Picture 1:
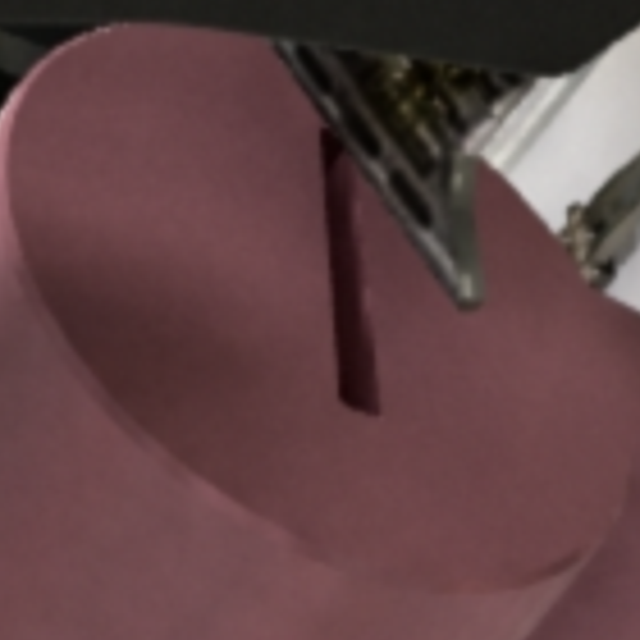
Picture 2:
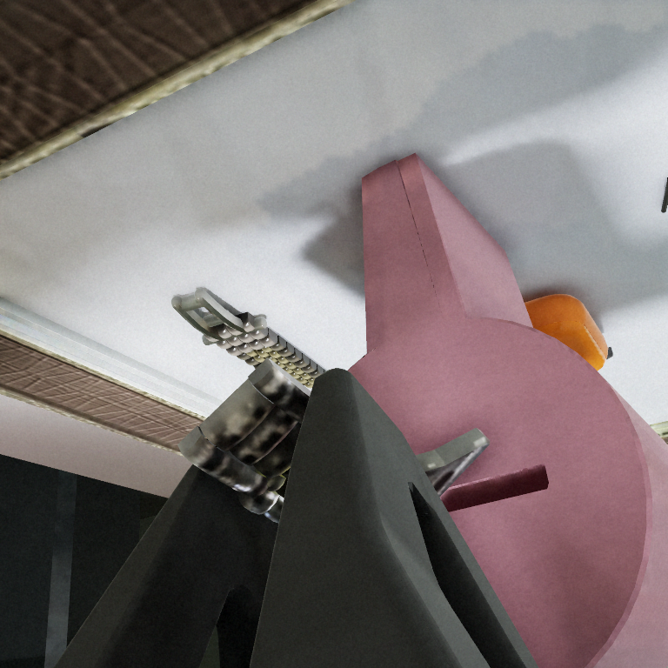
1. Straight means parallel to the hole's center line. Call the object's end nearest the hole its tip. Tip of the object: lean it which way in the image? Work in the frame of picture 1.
Right
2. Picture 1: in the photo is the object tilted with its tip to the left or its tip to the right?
left
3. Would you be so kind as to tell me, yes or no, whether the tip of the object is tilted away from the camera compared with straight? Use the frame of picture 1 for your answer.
No
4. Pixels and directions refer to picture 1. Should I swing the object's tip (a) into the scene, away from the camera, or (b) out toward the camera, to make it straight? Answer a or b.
a
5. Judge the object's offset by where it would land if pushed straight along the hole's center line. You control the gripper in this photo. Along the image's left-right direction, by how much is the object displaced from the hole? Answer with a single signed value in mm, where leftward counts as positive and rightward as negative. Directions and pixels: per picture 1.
+3.8 mm
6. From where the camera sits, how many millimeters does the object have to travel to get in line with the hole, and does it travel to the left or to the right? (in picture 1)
3.8 mm, to the right
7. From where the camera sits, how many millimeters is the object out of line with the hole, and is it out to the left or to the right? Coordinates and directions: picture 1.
3.8 mm, to the left
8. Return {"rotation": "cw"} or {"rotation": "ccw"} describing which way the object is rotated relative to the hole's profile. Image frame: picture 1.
{"rotation": "ccw"}
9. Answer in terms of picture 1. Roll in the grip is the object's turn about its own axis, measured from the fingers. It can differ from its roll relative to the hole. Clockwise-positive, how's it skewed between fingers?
-18.8°
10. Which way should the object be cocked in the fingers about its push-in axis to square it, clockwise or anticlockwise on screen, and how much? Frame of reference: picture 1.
clockwise, 18.8°
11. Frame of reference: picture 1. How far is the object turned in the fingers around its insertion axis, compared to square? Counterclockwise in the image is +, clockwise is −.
18.8°
